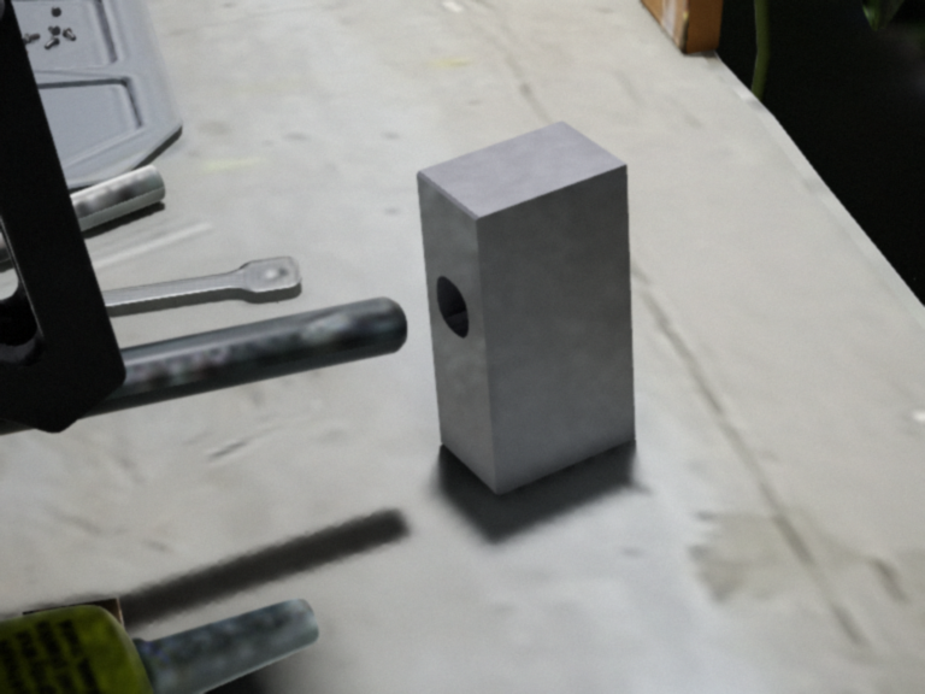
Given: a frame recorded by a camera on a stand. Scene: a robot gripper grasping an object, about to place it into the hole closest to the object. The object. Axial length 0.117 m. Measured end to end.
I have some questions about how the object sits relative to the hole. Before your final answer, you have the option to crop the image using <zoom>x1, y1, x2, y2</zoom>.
<zoom>200, 160, 570, 530</zoom>
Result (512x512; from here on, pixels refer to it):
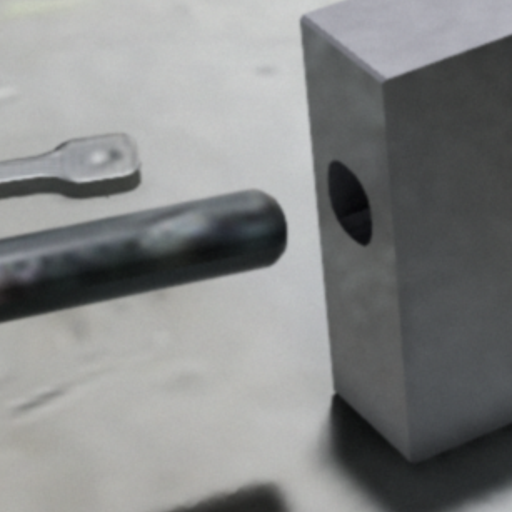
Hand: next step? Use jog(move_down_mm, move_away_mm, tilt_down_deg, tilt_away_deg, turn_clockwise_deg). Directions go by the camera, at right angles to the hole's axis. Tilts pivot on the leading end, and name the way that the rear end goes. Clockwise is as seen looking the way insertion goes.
jog(0.6, 0.5, 9, -4, 0)
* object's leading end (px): (279, 223)
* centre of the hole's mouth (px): (349, 203)
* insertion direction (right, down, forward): [0.86, -0.33, 0.40]
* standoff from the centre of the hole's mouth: 9.5 mm
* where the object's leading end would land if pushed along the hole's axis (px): (349, 197)
